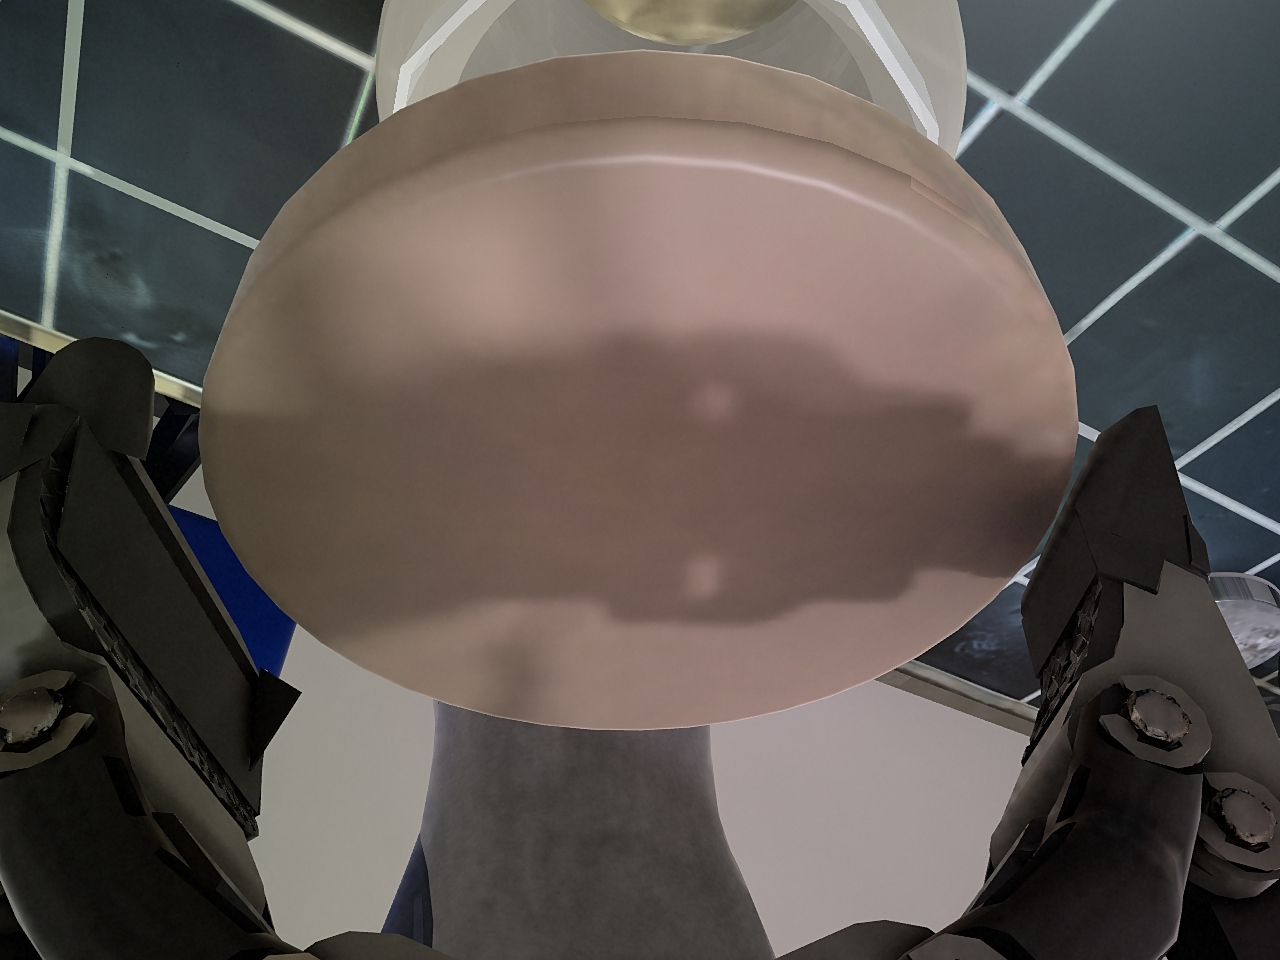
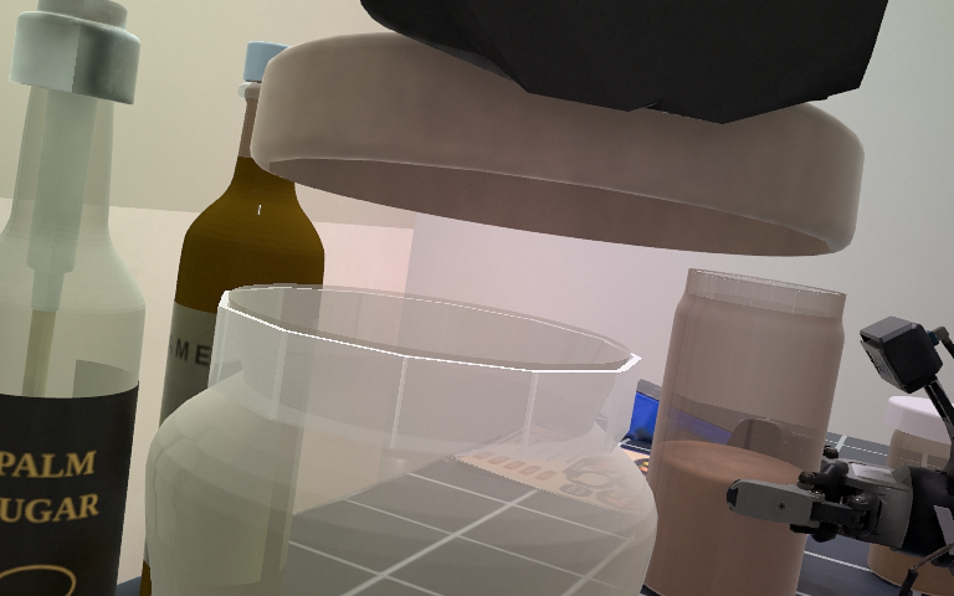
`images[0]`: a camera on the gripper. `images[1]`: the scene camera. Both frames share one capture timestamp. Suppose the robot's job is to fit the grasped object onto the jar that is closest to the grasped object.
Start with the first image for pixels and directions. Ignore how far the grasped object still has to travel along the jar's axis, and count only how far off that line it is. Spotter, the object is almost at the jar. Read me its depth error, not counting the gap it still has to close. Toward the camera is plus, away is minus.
-17.4 mm
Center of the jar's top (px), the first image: (655, 233)
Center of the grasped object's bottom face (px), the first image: (638, 434)
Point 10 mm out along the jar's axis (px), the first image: (651, 274)
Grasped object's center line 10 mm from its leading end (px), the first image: (640, 488)
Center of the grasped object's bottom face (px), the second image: (543, 214)
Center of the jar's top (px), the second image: (431, 323)
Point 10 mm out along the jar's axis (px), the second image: (439, 270)
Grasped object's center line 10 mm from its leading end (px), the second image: (551, 160)
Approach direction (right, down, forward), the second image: [-0.15, 0.98, 0.10]
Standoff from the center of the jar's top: 23.1 mm
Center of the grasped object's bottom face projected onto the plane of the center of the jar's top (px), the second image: (523, 337)
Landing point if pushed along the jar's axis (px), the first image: (648, 330)
